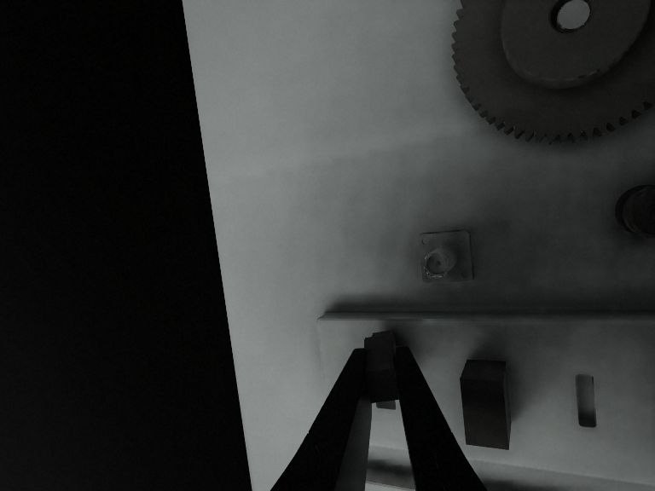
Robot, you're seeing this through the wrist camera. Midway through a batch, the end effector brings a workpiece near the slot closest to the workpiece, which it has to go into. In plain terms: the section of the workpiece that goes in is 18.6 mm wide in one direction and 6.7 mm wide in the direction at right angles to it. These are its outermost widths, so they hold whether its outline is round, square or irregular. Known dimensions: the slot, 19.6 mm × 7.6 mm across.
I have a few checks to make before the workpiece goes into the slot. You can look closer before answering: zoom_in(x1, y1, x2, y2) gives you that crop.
zoom_in(320, 260, 490, 430)
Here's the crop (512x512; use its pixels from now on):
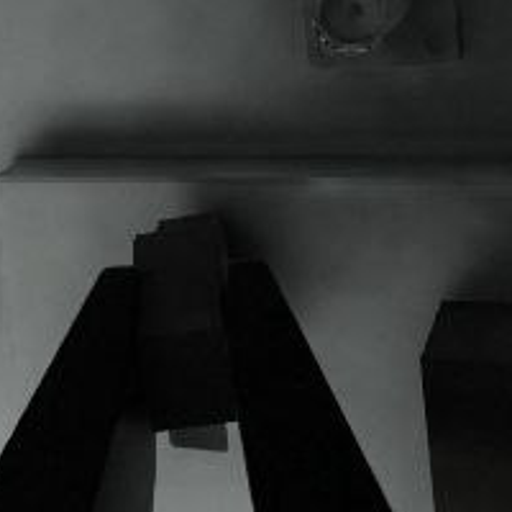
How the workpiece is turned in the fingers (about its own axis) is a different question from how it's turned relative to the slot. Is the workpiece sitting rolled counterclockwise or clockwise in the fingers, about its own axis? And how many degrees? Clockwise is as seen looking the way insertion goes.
Counterclockwise, 6°
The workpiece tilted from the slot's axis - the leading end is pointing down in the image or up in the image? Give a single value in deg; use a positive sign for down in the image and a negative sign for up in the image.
3
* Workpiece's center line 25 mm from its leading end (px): x=188, y=377
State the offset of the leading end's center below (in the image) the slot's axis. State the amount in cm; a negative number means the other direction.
-1.20
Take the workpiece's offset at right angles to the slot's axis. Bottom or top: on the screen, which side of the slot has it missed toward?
top
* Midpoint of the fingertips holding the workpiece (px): x=180, y=293
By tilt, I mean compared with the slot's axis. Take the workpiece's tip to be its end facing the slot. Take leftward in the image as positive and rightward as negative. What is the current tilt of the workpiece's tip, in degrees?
14°
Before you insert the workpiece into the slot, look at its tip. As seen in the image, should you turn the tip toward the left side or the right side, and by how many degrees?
The right side, 14 degrees
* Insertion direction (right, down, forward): [0.43, -0.13, 0.89]
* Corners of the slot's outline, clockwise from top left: x=153, y=294, x=212, y=297, x=229, y=452, x=170, y=446
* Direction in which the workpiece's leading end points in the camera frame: [0.19, -0.09, 0.98]
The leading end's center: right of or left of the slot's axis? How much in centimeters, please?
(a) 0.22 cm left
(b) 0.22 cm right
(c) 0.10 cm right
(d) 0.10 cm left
b
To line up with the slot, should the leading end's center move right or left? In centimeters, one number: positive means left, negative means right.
0.22
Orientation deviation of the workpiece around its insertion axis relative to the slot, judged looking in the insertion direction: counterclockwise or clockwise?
counterclockwise
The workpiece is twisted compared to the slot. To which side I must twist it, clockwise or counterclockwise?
Clockwise
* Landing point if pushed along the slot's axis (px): x=209, y=282
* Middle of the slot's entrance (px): x=191, y=373
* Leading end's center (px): x=202, y=291
